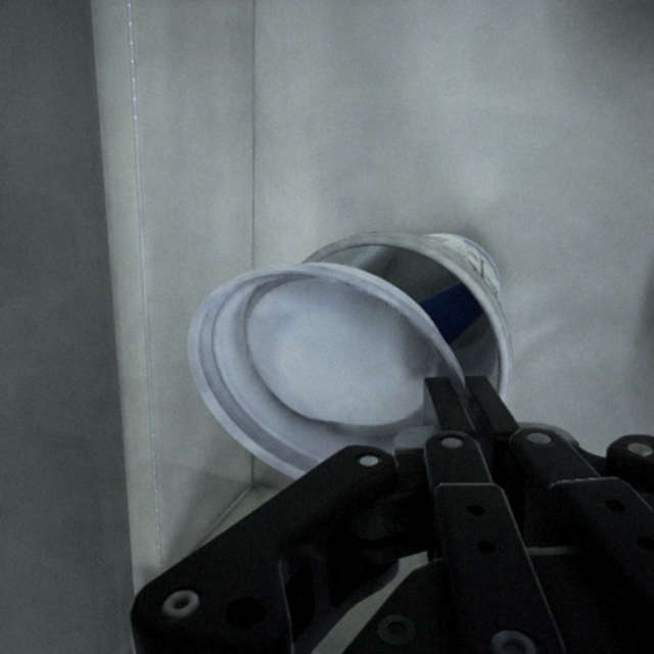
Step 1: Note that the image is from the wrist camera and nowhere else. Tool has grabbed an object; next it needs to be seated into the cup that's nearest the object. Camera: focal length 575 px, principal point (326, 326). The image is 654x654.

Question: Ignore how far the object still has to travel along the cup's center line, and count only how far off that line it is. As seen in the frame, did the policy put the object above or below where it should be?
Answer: Above
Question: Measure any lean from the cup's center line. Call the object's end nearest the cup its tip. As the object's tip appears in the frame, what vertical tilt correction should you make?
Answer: Tip tilted down
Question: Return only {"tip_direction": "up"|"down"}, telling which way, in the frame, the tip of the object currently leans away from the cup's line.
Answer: {"tip_direction": "up"}
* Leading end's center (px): (341, 357)
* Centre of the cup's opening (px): (379, 359)
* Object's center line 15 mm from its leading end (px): (325, 387)
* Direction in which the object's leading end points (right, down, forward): [0.35, -0.59, 0.73]
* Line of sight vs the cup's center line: 25°
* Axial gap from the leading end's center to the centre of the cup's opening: 18.9 mm
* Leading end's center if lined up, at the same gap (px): (362, 378)
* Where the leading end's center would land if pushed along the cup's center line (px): (359, 341)
